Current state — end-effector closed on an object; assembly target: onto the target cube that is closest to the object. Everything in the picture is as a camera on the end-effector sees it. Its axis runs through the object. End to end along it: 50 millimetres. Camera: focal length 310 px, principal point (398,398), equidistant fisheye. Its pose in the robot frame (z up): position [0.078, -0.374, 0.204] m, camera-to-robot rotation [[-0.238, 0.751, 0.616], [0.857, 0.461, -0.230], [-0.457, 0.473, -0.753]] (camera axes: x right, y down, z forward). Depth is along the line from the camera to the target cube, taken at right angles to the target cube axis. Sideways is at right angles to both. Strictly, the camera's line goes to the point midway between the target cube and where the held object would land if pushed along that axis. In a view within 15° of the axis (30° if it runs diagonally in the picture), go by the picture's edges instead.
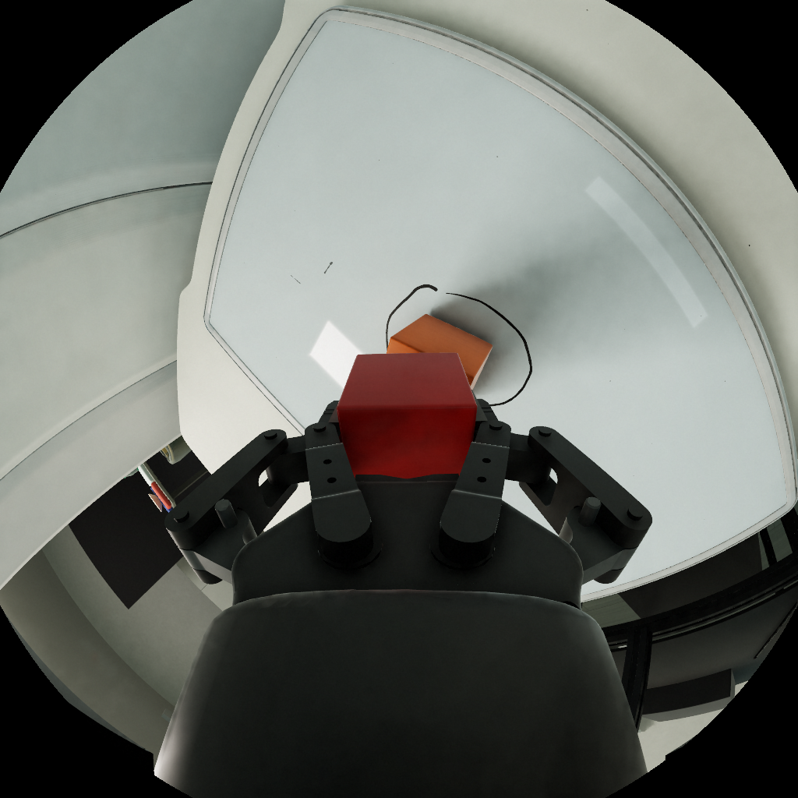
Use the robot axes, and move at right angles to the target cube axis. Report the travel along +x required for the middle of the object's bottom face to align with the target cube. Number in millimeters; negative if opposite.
4.4
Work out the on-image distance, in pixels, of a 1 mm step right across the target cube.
1.8
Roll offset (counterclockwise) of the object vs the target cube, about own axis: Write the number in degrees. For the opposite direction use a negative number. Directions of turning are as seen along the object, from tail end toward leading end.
17.8
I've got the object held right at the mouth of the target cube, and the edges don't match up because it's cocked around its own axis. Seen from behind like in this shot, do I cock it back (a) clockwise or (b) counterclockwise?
a
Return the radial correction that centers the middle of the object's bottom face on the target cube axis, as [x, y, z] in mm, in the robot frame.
[4.4, 1.2, 0.0]
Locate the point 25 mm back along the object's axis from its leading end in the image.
(408,424)
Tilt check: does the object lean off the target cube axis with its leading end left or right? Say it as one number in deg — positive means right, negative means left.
-20.1
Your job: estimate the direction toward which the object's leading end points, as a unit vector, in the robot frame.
[0.14, -0.41, -0.90]
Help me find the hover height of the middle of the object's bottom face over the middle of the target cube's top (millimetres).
12.8
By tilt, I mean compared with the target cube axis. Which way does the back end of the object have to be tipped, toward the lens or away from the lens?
Away from the lens
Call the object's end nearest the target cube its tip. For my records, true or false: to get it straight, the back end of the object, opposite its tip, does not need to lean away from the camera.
False
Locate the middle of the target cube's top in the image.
(417,392)
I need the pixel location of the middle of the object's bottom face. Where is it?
(408,396)
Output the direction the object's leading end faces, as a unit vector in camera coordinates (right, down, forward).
[0.03, -0.51, 0.86]
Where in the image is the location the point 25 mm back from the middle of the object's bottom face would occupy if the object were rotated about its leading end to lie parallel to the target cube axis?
(384,421)
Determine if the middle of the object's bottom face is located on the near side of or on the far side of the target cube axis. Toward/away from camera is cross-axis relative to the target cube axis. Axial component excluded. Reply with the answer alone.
near side
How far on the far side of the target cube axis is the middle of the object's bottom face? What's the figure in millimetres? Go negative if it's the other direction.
-3.8
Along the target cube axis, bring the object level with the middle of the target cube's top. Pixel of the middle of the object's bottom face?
(418,385)
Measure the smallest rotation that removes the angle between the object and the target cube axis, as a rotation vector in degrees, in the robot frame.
[24, 8, 0]
